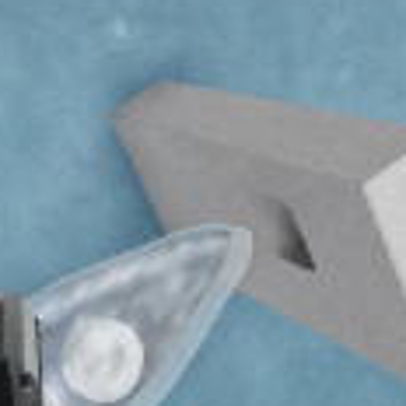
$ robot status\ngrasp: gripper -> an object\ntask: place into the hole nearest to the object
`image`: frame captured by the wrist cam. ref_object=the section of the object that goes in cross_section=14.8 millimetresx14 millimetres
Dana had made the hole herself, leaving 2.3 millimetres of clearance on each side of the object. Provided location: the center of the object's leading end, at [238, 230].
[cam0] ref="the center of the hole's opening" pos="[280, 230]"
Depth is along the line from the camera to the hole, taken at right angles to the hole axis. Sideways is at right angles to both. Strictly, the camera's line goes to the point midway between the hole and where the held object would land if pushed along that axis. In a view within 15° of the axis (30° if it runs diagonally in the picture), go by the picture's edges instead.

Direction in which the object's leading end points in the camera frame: [0.74, -0.51, 0.44]
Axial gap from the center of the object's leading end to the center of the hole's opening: 8.7 mm
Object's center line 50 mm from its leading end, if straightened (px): [56, 355]
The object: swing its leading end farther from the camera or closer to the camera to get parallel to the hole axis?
Closer
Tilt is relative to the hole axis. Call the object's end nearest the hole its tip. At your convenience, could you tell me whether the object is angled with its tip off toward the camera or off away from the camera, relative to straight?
Away
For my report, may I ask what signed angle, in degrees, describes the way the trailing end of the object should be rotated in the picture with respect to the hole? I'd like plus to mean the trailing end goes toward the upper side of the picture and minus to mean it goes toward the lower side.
+5°
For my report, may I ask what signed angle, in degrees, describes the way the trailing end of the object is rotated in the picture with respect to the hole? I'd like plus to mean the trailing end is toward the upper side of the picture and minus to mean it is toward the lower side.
-5°
